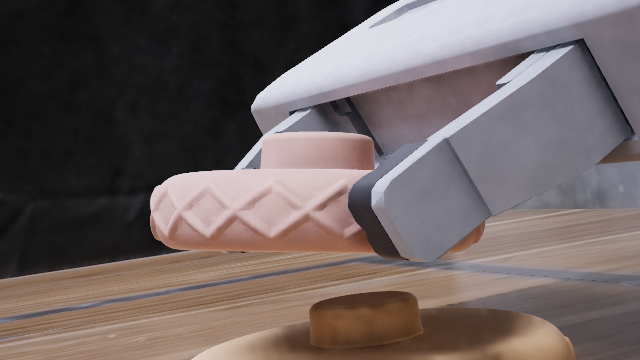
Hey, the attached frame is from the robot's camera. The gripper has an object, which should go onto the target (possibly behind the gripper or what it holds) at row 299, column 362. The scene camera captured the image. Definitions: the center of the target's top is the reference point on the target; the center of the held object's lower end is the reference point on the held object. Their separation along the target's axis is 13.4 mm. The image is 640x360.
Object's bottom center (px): (316, 250)
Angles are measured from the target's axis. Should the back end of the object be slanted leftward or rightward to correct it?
It should be slanted leftward.
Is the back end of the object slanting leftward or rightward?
It slants rightward.
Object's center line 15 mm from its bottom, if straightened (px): (309, 185)
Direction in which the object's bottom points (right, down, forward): [-0.01, 1.00, -0.05]
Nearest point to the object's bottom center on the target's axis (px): (355, 243)
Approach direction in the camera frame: [0.12, 0.99, 0.02]
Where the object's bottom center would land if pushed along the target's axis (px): (323, 308)
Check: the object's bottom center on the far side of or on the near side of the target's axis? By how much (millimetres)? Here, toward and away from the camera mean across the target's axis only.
7 mm to the near side
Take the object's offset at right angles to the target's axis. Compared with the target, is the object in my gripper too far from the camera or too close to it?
It's too close to the camera.
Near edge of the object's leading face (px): (315, 252)
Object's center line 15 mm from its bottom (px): (317, 185)
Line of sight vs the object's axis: 89 degrees
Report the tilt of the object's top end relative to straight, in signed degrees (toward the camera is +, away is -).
-5°
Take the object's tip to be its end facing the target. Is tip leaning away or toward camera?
toward
